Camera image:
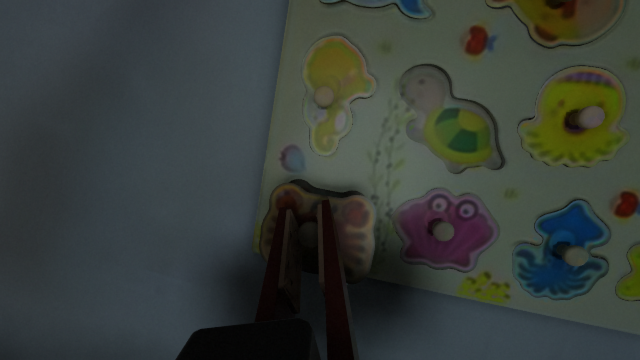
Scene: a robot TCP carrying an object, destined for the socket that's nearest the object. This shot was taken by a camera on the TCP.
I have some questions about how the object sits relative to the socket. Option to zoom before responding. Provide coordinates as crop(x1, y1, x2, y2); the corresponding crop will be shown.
crop(190, 110, 400, 320)
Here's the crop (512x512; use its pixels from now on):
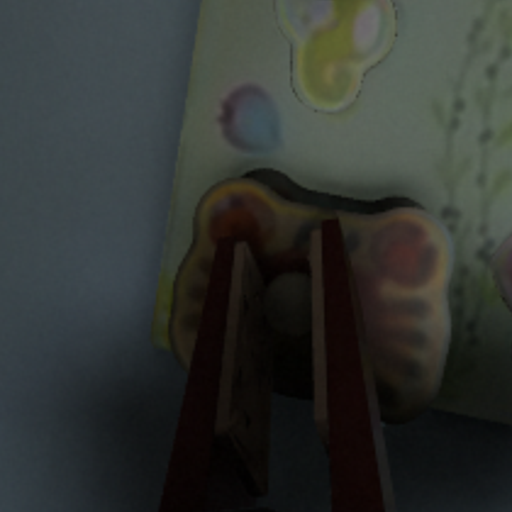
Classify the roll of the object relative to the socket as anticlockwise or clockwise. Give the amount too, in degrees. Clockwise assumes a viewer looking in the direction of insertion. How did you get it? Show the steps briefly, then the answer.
Across its leading end, its midline runs from (292, 395) to (331, 193)
Matched to the socket, that would run from (287, 394) to (336, 194)
So it's rolled about 3° anticlockwise
Answer: anticlockwise, 3°
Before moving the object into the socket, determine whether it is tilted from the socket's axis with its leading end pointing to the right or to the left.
right
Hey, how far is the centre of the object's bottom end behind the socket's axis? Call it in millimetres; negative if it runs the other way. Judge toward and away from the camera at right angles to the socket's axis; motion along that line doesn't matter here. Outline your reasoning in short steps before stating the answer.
Leading end at (312, 293), socket at (321, 261)
Gap along the axis ≈ 34.9 mm
Pushed straight in, it lands at (325, 251)
Its miss has a component of 10.7 px toward the viewer
Scale that way ≈ 3.55 px/mm
Offset = 10.7 / 3.55 = 3.0 mm
Answer: -3.0
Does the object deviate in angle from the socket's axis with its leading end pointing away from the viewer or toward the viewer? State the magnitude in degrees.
away, 13°
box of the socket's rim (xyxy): [211, 169, 433, 353]
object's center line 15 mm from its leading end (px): (301, 299)
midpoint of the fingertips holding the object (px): (291, 271)
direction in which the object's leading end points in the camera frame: [0.14, 0.12, 0.98]
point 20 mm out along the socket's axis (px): (314, 284)
